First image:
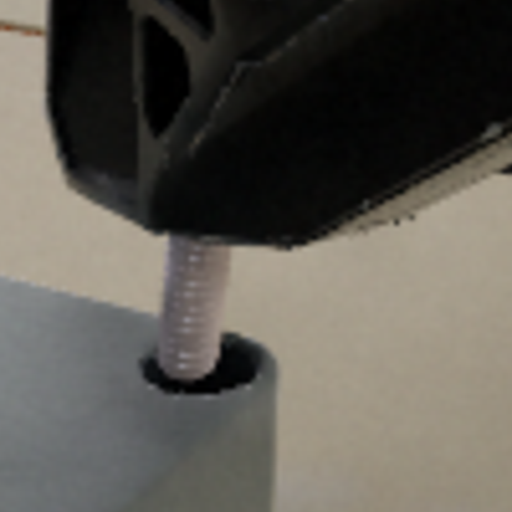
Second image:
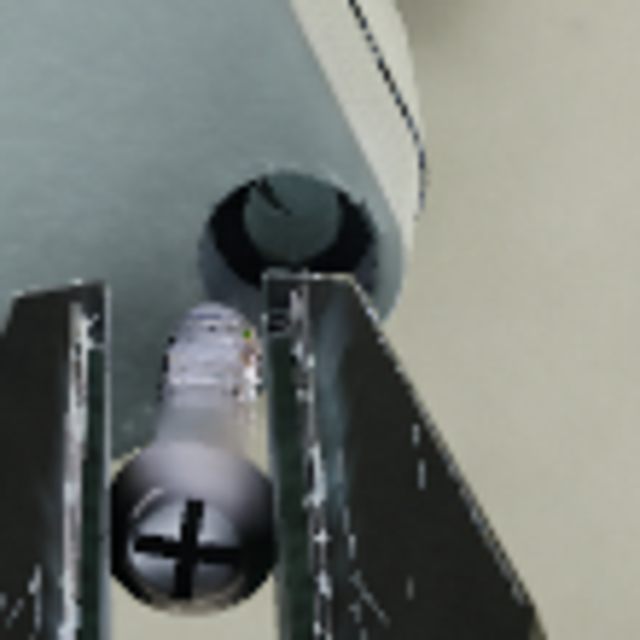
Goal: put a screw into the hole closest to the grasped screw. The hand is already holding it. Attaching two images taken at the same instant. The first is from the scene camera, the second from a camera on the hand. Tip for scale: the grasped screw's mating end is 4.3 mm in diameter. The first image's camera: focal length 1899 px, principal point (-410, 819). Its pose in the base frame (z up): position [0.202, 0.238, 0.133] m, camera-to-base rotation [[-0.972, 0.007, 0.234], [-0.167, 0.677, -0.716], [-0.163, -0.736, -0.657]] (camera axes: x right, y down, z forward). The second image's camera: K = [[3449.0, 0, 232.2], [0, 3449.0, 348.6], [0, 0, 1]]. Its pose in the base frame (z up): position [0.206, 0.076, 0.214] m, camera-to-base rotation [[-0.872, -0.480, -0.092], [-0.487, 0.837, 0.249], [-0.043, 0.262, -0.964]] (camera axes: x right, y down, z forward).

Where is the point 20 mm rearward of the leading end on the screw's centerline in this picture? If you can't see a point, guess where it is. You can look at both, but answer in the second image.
(192, 511)
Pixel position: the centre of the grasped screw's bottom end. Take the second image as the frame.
(213, 341)
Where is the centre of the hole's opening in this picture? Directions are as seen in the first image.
(200, 363)
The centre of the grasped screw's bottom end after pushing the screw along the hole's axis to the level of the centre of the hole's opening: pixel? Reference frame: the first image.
(184, 395)
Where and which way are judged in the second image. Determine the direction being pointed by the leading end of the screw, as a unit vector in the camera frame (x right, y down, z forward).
[0.04, -0.34, 0.94]
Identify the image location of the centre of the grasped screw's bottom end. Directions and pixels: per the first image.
(186, 367)
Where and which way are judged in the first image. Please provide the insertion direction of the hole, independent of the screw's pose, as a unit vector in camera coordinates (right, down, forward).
[0.16, 0.74, 0.66]
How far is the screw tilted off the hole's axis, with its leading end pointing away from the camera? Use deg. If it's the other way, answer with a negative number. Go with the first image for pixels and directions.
4
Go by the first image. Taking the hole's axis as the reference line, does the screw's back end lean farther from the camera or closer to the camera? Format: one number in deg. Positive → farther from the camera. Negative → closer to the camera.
-4
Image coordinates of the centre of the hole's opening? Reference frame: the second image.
(287, 262)
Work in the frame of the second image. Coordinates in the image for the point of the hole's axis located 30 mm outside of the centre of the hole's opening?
(264, 453)
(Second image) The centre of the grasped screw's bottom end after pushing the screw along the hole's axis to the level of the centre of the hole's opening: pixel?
(216, 329)
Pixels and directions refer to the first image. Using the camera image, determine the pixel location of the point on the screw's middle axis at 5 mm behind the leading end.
(193, 303)
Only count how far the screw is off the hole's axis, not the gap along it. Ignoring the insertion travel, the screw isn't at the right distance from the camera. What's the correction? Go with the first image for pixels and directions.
Move it farther from the camera.
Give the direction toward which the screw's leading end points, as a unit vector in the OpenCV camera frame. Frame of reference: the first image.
[0.13, 0.69, 0.71]
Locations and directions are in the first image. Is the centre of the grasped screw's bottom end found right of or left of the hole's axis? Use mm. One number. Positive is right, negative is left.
-1
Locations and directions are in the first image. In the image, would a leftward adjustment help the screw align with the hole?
No
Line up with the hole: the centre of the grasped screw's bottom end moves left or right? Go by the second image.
Right
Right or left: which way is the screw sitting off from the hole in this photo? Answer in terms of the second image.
left
